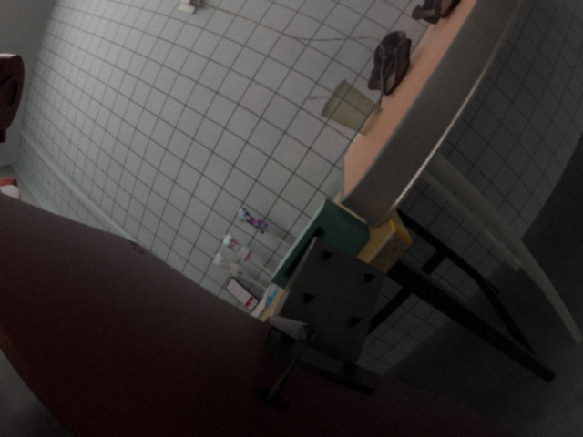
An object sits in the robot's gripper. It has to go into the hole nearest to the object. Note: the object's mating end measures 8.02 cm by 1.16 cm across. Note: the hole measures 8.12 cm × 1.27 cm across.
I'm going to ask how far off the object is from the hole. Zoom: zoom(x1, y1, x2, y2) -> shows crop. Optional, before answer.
zoom(240, 190, 360, 310)
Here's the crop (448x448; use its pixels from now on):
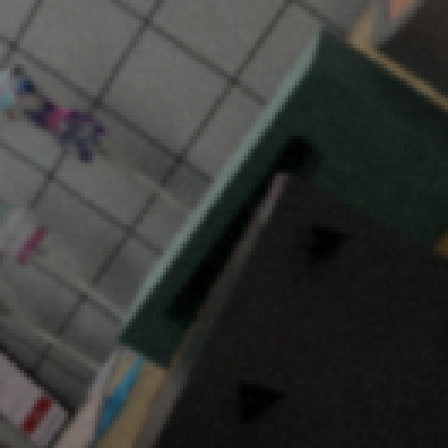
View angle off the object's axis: 20°
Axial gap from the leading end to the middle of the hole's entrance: 29.7 mm
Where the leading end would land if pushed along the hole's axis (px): [250, 241]
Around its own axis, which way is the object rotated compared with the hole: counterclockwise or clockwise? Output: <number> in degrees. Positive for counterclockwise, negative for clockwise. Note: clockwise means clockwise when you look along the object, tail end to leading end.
+6
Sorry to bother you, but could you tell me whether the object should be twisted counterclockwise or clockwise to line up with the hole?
Clockwise
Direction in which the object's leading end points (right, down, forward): [0.15, -0.14, 0.98]
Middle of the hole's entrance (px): [240, 240]
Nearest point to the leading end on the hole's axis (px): [225, 285]
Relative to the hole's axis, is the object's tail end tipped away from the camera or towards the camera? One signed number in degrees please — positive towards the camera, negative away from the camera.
+11
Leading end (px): [235, 287]
